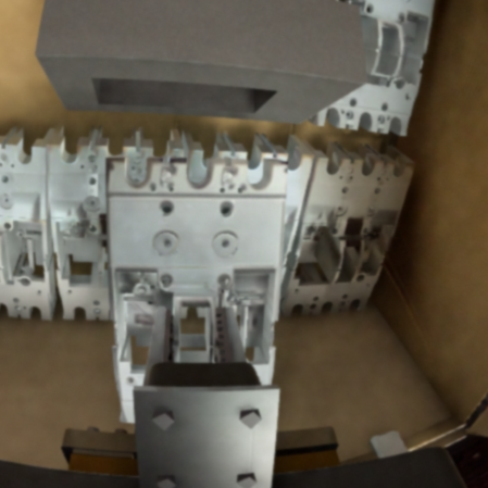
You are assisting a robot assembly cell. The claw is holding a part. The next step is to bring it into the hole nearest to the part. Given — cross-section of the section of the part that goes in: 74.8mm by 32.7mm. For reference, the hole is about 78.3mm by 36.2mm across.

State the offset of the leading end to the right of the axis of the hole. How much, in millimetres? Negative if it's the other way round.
7

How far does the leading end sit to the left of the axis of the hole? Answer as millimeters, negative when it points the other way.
-7

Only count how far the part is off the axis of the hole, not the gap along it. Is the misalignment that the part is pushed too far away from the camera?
Yes

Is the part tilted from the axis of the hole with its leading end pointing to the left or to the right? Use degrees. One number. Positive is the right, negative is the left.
0

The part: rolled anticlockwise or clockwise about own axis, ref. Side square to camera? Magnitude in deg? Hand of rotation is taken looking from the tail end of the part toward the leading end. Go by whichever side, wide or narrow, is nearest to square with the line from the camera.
clockwise, 1°

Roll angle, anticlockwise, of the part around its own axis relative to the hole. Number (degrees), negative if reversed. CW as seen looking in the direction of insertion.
7

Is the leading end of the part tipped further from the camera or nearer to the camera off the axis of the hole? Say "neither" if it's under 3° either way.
nearer

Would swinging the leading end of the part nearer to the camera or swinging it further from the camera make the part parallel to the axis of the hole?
further
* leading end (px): (196, 157)
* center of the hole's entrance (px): (182, 96)
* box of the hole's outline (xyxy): [91, 77, 278, 113]
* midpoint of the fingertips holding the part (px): (195, 329)
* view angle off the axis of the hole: 72°
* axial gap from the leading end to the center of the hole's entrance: 27 mm
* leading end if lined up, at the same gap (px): (179, 156)
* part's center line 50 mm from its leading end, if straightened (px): (194, 270)
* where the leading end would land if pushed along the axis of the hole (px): (198, 98)
